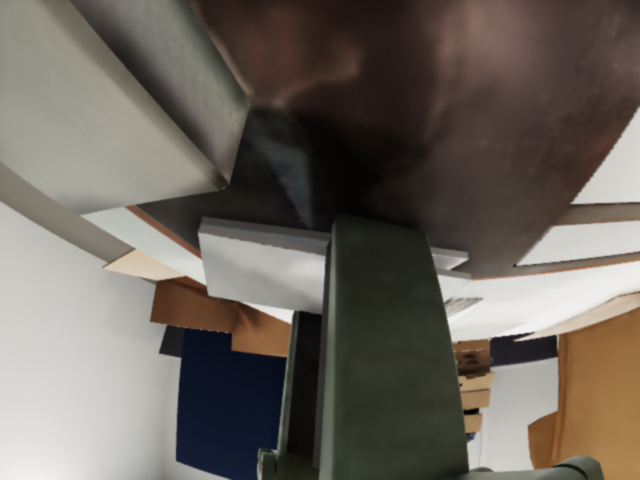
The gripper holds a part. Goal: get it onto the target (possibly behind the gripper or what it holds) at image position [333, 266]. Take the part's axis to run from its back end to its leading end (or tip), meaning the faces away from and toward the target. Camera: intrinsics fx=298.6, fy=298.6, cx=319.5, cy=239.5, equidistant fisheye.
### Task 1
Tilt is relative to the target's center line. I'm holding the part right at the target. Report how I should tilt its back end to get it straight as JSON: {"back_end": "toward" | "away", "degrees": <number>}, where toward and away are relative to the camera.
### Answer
{"back_end": "away", "degrees": 13}
